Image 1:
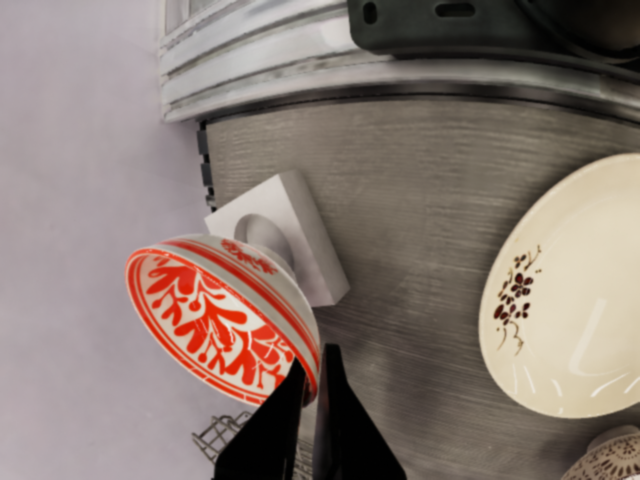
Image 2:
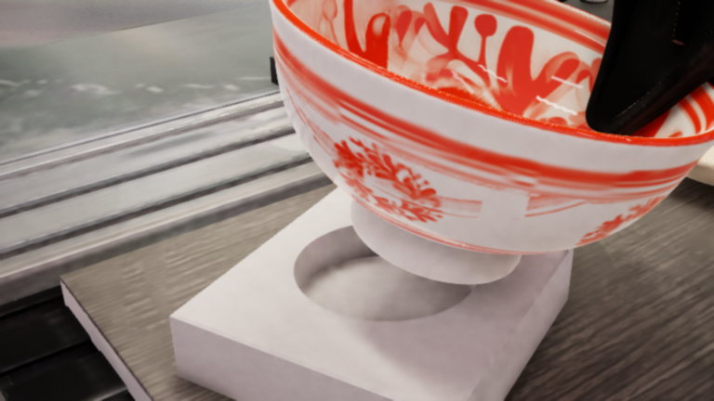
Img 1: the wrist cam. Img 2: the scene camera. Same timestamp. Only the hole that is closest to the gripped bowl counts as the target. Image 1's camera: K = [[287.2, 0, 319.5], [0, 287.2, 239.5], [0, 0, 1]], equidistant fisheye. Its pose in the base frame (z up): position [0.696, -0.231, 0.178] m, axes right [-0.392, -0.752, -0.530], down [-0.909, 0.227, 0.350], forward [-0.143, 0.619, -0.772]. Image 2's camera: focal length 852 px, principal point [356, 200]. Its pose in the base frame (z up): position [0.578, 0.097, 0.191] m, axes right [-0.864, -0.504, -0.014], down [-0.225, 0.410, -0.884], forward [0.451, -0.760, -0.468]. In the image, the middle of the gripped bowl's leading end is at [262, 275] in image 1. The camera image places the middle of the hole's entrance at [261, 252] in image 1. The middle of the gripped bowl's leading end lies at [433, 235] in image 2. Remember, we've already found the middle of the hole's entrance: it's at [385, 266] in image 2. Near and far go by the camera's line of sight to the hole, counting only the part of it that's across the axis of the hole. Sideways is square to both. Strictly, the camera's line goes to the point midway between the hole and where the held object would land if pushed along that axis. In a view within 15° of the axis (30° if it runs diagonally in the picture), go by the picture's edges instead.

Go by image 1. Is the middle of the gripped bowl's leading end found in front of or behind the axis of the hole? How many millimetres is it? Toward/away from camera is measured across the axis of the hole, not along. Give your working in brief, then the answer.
Image 1: leading end at [262, 275], hole at [261, 252]
Image 2: leading end at [433, 235], hole at [385, 266]
Let g be the gap along the axis, d the offset away from image 1's camera, and s the offset downward in image 1
s ≈ 12.9 mm
In image 1 it looks 6.6 mm out along the axis: 0.77 g + 0.63 d - 0.03 s = 6.6
In image 2 it looks 8.8 mm out along the axis: 0.84 g - 0.51 d - 0.17 s = 8.8
Solving: g = 11.4 mm, d = -2.8 mm
=> in front, 2.8 mm
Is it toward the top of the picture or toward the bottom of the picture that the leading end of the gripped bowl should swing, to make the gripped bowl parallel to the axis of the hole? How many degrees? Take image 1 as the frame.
down, 14°
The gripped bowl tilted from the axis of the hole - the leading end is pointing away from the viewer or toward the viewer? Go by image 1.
away
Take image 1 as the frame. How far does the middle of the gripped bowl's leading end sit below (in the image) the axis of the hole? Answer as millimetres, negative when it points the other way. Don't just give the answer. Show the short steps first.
Leading end at [262, 275], hole at [261, 252]
Gap along the axis ≈ 11.3 mm
Pushed straight in, it lands at [274, 268]
Its miss has a component of 19.9 px toward the bottom of the picture
Scale that way ≈ 1.54 px/mm
Offset = 19.9 / 1.54 = 12.9 mm
=> +12.9
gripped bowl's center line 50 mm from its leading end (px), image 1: [217, 333]
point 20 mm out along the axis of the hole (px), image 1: [239, 265]
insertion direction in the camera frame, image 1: [0.53, -0.35, 0.77]
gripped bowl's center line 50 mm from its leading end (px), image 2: [487, 71]
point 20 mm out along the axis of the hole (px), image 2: [386, 205]
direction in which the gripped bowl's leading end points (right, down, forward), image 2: [-0.24, 0.85, 0.47]
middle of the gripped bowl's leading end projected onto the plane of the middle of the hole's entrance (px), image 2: [431, 269]
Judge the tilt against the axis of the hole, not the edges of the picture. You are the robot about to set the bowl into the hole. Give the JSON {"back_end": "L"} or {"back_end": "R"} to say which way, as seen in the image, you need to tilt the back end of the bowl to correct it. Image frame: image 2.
{"back_end": "L"}
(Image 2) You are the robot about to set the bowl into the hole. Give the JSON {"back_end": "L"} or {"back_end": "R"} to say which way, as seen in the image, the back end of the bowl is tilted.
{"back_end": "R"}
